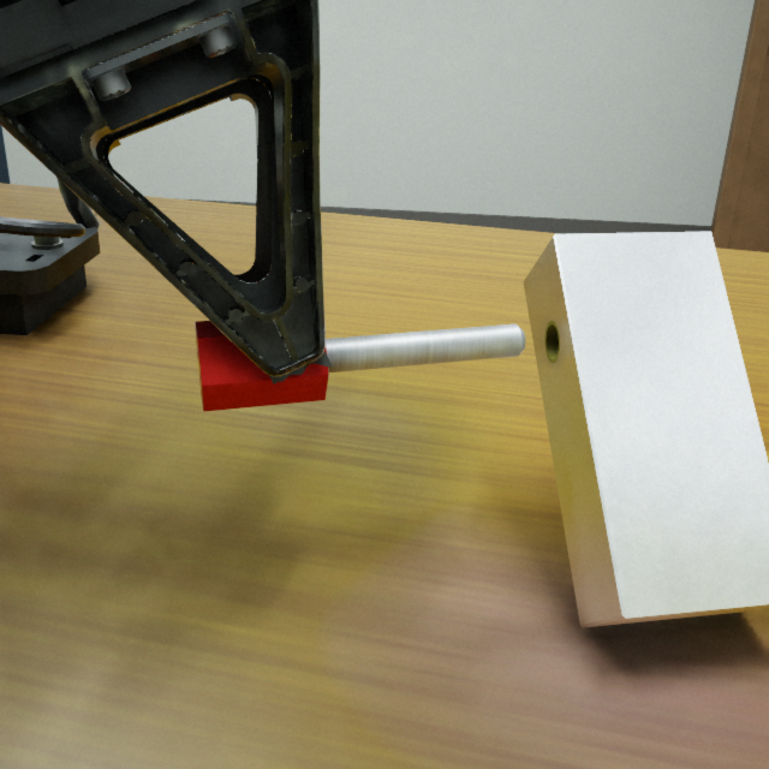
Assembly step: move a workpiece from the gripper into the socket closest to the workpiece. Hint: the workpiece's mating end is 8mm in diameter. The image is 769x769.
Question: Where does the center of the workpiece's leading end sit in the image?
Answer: (521, 339)

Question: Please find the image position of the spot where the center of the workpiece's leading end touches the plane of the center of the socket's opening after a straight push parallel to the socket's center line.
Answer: (552, 338)

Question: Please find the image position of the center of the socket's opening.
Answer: (552, 341)

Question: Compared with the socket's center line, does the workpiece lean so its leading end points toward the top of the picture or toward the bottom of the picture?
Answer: Up

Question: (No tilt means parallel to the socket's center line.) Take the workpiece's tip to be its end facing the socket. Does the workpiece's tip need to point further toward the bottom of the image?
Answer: Yes

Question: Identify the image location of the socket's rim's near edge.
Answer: (558, 341)

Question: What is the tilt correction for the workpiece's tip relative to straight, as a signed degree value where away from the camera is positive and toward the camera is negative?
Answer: -3°

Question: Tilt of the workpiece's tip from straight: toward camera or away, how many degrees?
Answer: Away, 3°

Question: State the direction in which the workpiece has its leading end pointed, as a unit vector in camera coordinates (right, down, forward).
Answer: [0.97, -0.09, 0.22]

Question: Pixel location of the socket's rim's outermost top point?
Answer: (551, 324)

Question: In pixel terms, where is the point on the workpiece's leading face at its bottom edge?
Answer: (522, 355)

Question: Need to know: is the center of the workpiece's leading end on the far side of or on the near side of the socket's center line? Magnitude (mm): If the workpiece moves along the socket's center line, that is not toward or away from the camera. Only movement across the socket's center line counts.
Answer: 0.0 mm

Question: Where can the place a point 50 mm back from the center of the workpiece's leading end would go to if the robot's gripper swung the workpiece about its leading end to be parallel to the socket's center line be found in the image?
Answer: (319, 347)
